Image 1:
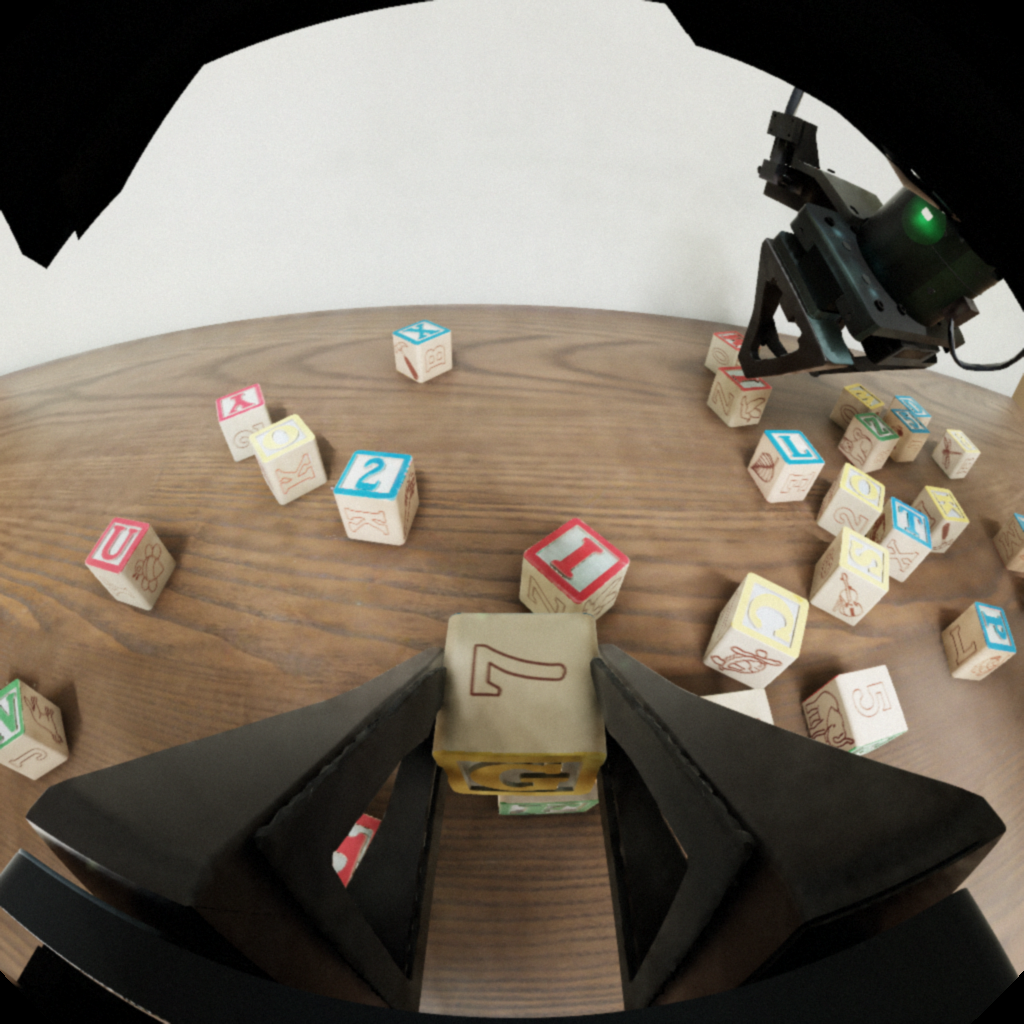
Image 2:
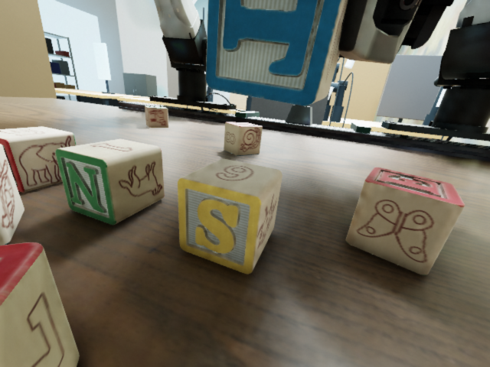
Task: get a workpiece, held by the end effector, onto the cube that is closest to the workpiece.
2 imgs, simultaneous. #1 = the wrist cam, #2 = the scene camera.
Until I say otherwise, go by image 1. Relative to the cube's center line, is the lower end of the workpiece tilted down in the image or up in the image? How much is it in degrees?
down, 5°
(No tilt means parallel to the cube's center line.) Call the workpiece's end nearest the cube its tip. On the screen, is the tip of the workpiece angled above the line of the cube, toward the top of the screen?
No
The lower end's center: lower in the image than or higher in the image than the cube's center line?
lower
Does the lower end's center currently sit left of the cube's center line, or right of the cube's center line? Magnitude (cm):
left, 1.0 cm
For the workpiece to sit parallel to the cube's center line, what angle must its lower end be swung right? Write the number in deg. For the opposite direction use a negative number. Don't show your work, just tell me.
-4
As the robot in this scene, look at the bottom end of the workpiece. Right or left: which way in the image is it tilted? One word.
right
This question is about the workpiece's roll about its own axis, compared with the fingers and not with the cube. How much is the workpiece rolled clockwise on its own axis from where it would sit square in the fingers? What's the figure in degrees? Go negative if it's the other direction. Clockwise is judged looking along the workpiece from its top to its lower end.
1
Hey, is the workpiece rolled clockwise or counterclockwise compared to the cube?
clockwise
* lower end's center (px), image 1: (523, 735)
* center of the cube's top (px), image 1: (550, 753)
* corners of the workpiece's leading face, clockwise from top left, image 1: (465, 679), (582, 679), (588, 795), (455, 793)
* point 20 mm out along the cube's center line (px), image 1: (559, 735)
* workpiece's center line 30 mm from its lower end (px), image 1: (520, 678)
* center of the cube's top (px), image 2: (235, 172)
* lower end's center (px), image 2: (272, 95)
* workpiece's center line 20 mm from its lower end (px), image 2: (286, 16)
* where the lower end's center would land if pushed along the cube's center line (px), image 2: (262, 176)
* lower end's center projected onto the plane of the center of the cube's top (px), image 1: (517, 760)
